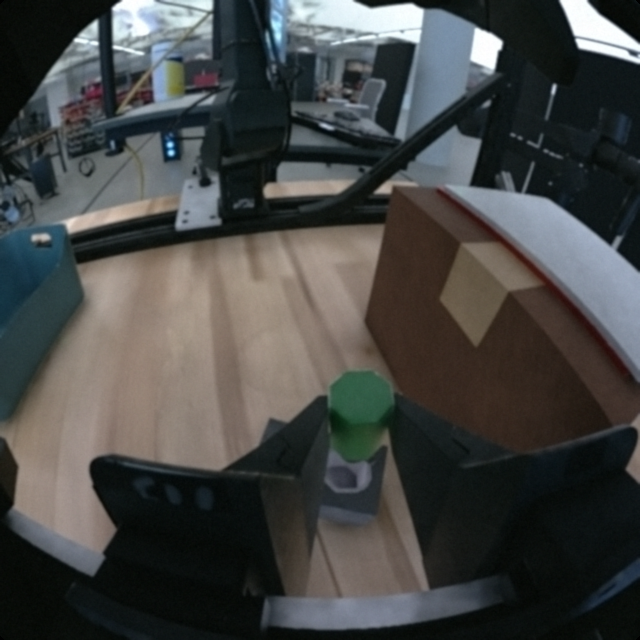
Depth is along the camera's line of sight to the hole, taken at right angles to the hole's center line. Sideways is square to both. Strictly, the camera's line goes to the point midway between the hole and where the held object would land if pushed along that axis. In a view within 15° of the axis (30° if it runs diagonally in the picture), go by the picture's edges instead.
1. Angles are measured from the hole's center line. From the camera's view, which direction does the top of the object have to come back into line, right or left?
Right
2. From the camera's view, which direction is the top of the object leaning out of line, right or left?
Left
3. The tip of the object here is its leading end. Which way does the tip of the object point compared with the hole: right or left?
Right
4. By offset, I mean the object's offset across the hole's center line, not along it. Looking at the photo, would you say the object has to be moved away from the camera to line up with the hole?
No
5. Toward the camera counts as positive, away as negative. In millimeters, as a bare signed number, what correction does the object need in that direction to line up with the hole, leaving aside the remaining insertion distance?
1.5
